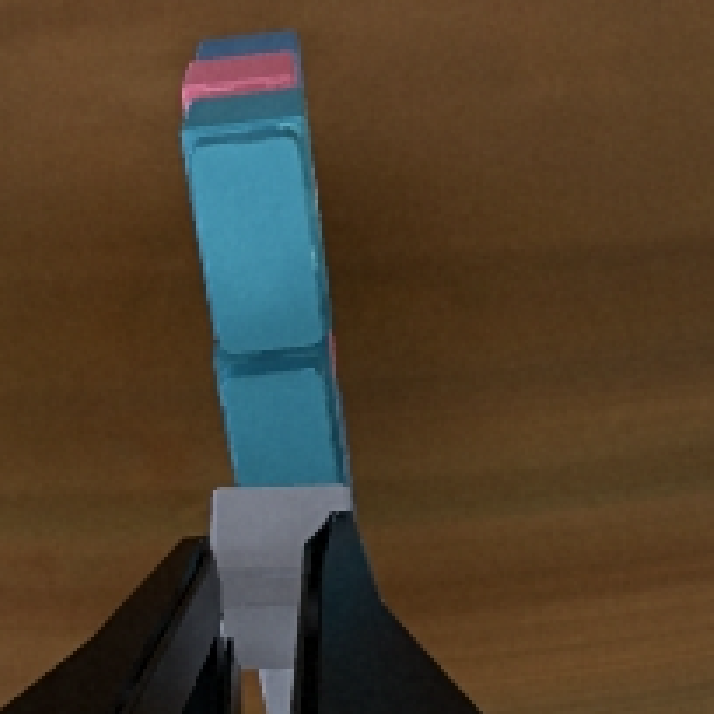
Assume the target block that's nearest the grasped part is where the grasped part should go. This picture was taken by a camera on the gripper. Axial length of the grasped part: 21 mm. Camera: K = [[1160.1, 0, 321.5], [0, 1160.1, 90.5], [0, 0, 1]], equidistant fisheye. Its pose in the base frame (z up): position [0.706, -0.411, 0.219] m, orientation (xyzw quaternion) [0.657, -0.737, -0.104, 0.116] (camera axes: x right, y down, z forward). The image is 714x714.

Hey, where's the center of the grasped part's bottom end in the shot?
x=284, y=526

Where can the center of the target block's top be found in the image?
x=285, y=461

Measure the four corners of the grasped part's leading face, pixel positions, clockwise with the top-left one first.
x=213, y=486, x=349, y=482, x=351, y=562, x=225, y=566

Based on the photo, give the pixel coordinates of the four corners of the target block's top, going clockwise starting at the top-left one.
x=219, y=378, x=323, y=367, x=345, y=536, x=250, y=546

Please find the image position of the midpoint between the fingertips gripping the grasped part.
x=284, y=567

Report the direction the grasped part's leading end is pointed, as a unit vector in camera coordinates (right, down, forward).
[-0.02, -0.50, 0.86]

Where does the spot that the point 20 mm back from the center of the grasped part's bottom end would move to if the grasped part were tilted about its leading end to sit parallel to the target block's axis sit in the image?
x=285, y=615

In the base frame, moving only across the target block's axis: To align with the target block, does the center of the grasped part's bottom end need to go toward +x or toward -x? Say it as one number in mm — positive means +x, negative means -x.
-7.8

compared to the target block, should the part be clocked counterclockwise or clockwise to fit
counterclockwise

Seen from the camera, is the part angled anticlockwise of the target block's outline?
No

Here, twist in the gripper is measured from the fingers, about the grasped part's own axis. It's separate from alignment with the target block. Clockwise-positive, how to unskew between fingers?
-9°

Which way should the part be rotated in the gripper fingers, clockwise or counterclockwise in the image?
Counterclockwise

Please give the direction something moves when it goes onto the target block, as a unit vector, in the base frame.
[0.00, 0.00, -1.00]

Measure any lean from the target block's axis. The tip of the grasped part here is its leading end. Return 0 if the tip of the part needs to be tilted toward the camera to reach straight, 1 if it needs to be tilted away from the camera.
1

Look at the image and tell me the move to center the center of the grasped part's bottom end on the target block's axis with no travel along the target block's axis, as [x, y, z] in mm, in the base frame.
[-7.8, 0.7, 0.0]

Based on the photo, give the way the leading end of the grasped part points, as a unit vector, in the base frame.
[0.21, -0.03, -0.98]

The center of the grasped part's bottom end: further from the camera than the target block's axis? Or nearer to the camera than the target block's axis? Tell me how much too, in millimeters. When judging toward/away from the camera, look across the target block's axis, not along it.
nearer, 7.9 mm

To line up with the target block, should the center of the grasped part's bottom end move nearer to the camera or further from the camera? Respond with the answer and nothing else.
further
